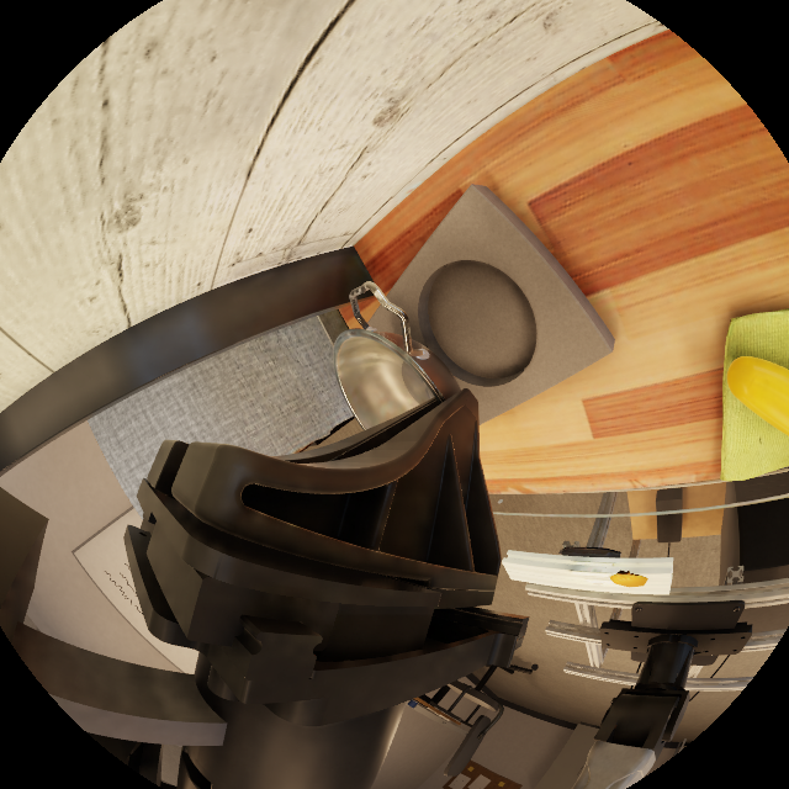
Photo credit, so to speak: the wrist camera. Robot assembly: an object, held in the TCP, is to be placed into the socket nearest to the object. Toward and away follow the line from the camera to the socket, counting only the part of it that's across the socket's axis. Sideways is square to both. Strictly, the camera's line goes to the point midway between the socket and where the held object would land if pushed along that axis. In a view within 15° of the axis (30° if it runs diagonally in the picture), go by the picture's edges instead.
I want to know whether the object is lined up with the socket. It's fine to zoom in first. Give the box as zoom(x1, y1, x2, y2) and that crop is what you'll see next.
zoom(300, 210, 590, 500)
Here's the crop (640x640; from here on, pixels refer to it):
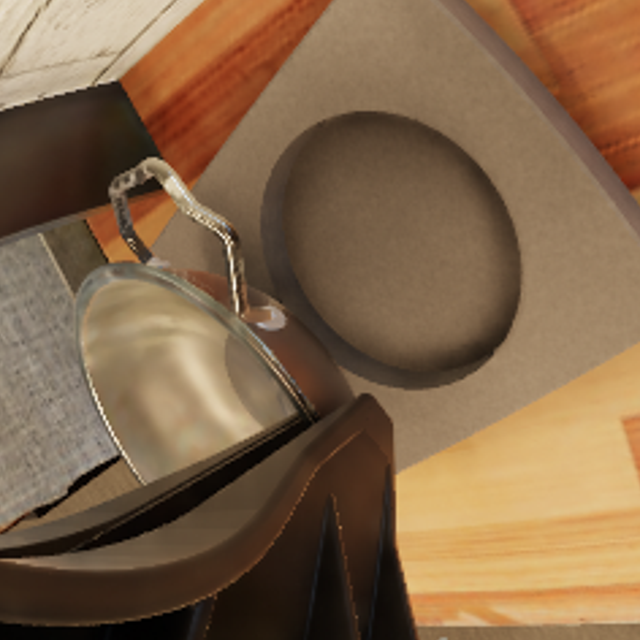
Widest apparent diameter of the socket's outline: 295 px
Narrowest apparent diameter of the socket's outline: 241 px
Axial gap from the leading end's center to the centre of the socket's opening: 32 mm

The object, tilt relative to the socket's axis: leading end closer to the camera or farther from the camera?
Closer
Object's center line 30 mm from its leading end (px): (194, 450)
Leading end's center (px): (277, 386)
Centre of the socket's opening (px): (380, 257)
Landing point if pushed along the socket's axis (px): (340, 335)
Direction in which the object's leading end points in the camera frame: [0.71, -0.53, 0.47]

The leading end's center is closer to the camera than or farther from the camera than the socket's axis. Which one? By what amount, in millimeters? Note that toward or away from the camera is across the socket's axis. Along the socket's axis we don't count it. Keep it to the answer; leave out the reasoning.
Farther, 28 mm

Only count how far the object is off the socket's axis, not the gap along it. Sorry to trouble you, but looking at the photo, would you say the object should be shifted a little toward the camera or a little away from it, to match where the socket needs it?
toward
